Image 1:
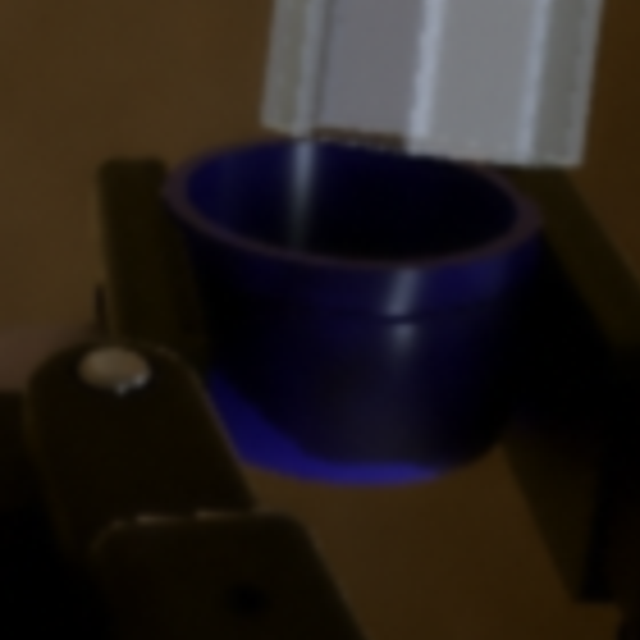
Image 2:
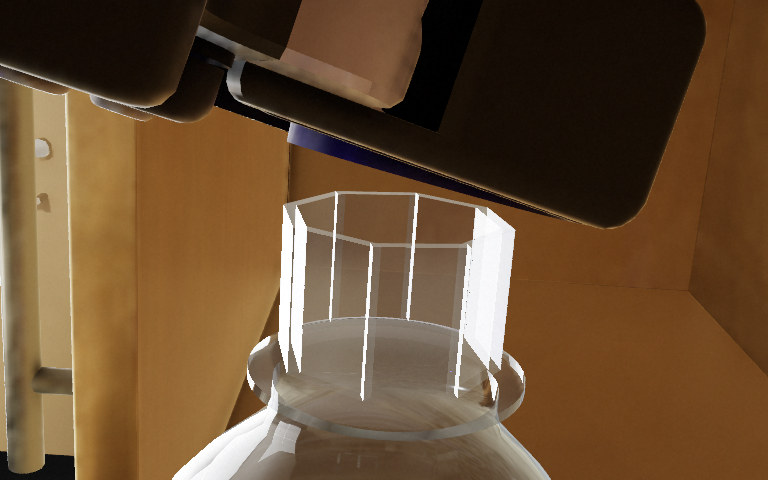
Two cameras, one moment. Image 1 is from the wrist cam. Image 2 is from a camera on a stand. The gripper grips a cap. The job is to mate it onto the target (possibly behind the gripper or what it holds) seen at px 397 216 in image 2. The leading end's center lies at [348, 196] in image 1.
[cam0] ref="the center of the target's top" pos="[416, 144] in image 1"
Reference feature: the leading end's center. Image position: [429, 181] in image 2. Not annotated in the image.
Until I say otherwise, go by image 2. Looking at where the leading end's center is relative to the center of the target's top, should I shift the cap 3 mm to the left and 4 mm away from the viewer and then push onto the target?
Not yet. Tilt the cap's rear end 12° to the left and 11° toward the viewer, pivoting on its leading end. Then make that move, and guide it straight on.
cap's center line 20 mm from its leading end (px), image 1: [332, 413]
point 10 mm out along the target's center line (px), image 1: [401, 264]
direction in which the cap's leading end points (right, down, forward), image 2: [-0.27, 0.96, 0.09]
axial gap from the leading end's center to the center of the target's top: 5 mm
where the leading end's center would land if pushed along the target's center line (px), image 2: [425, 227]
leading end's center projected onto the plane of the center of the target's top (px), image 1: [356, 136]

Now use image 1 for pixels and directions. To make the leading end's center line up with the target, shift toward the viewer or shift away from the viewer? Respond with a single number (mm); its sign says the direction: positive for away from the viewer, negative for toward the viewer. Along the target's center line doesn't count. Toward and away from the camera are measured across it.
0

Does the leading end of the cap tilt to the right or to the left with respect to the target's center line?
left

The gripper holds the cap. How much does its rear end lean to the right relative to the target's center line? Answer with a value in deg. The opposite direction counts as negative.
2

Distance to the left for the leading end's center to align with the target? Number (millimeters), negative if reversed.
-5

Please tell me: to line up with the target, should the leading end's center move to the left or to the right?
right
